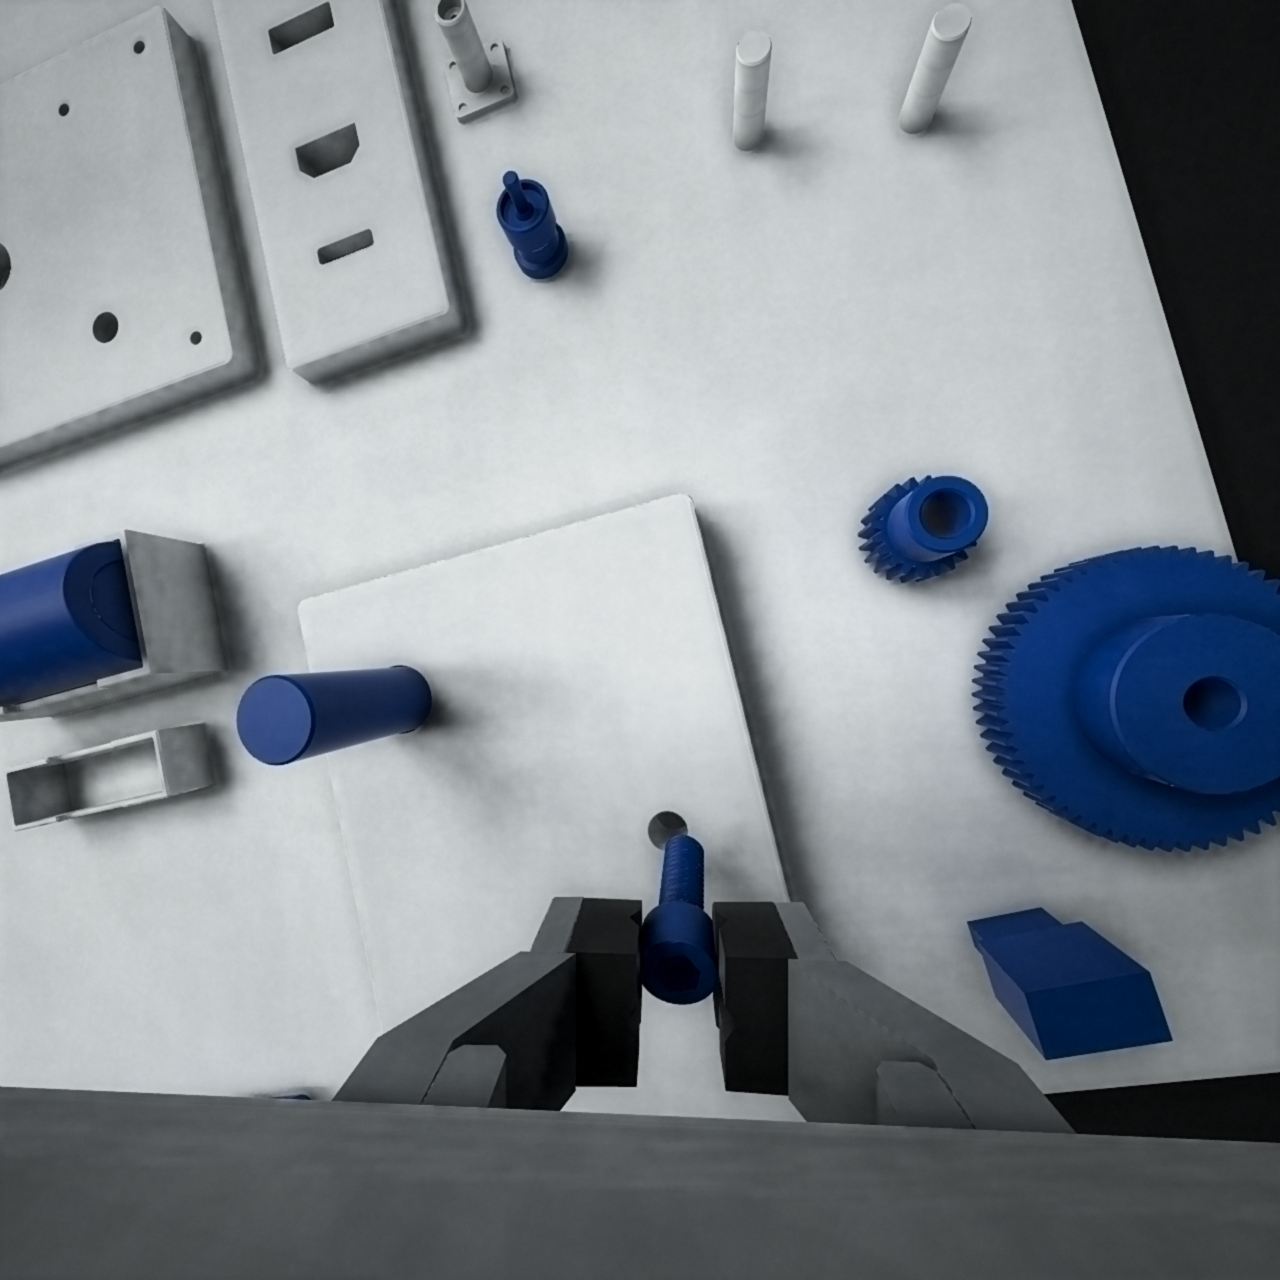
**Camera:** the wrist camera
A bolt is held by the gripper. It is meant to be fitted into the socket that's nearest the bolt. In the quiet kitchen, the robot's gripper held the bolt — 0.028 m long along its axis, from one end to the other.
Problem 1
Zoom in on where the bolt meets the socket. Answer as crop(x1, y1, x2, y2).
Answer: crop(590, 790, 810, 1010)
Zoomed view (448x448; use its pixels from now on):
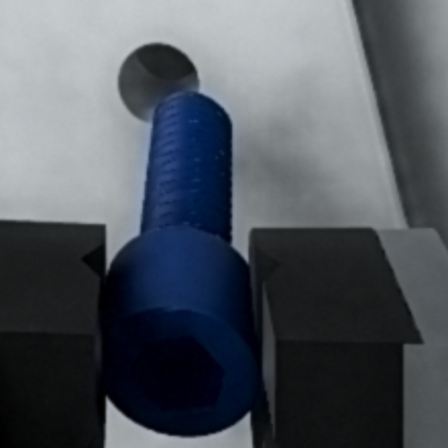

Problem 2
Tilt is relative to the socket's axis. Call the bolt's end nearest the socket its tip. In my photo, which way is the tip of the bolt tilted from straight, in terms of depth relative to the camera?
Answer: Toward the camera

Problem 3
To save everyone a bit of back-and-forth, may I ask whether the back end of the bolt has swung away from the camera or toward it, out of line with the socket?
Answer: Away

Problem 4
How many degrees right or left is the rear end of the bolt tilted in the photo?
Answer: 4° right.

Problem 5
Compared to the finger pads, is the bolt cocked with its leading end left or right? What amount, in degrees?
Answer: right, 5°

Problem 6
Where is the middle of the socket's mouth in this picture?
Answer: [159, 85]

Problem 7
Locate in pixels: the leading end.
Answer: [192, 123]

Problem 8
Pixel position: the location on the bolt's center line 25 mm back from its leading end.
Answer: [179, 337]

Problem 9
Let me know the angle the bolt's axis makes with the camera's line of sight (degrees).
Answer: 38°

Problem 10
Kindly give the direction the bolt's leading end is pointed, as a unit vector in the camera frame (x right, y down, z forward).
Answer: [0.13, -0.26, 0.96]

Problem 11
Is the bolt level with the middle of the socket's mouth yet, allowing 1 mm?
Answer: no

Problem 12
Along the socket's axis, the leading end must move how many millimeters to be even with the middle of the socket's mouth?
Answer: 9.2 mm

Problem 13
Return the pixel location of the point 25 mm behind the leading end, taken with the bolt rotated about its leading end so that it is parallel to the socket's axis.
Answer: [172, 254]

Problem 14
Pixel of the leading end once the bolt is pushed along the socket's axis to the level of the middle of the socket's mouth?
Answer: [197, 89]

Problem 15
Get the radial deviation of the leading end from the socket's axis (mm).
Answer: 4.3 mm
